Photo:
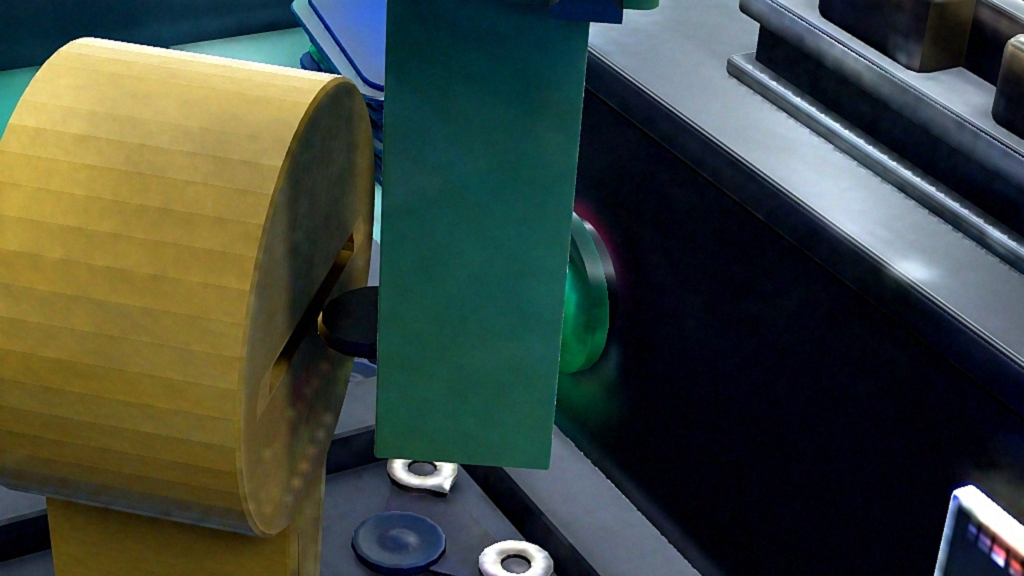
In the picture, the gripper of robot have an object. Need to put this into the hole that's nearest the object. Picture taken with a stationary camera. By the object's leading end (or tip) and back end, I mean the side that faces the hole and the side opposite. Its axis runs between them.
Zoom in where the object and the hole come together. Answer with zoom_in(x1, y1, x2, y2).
zoom_in(180, 200, 490, 510)
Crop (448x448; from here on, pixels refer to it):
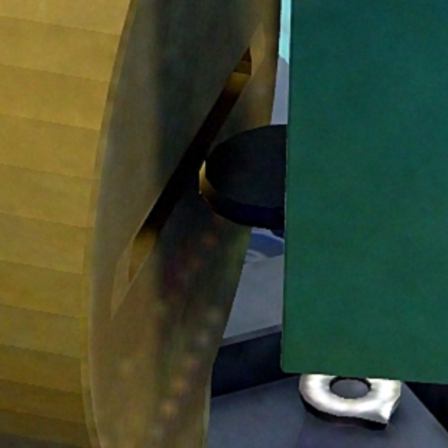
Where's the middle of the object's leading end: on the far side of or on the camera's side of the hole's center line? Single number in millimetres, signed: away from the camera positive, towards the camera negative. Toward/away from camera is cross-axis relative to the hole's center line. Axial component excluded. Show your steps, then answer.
Leading end at x=199, y=170, hole at x=194, y=155
Gap along the axis ≈ 1.3 mm
Pushed straight in, it lands at x=187, y=168
Its miss has a component of 4.6 px towards the camera
Scale that way ≈ 2.3 px/mm
Offset = 4.6 / 2.3 = 2.0 mm
Answer: -2.0
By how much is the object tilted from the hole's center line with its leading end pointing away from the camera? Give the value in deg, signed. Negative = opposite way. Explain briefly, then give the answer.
Leading end at x=199, y=170
10 mm back along its center line: x=294, y=176
If it were straight, that would be at x=292, y=186
The difference has a component of 0.6 px away from the camera
At about 1.98 px/mm, that's 0.6 / 1.98 = 0.3 mm
Its back end leans asin(0.3 / 10) = 2° that way, so its leading end points towards the camera
Answer: -2
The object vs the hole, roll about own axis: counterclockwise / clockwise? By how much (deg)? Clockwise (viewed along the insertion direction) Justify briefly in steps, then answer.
Across its leading end, its midline runs from x=198, y=160 to x=200, y=180
Matched to the hole, that would run from x=198, y=160 to x=199, y=180
So it's rolled about 1° counterclockwise
Answer: 1° counterclockwise
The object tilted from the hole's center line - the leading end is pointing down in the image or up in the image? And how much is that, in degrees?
6° down
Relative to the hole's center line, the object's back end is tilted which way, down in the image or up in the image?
Up
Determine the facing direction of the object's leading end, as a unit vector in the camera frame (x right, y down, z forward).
[-0.99, -0.06, 0.11]
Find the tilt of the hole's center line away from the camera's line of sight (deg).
76
